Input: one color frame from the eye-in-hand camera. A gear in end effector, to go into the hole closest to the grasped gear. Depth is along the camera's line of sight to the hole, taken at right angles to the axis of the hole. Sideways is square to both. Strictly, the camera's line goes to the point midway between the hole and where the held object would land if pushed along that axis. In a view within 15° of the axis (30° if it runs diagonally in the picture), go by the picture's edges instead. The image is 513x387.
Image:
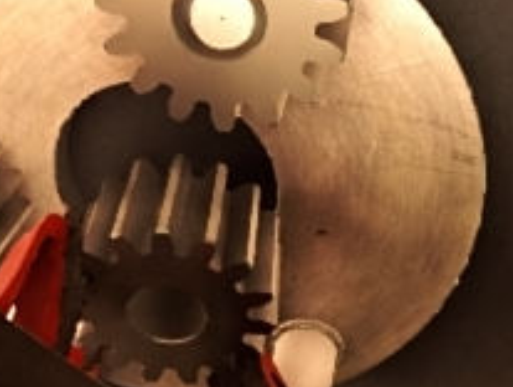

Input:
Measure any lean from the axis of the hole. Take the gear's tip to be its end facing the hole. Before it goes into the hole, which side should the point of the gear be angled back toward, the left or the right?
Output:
It should be angled back toward the right.
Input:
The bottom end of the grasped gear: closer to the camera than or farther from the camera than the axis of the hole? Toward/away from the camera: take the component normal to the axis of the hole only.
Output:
Farther
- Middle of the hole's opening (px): (162, 186)
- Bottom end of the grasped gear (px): (183, 234)
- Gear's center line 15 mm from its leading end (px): (173, 280)
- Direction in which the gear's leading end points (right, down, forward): [0.13, -0.38, 0.92]
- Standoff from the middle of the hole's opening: 5 mm
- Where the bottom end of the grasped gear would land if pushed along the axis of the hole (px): (188, 222)
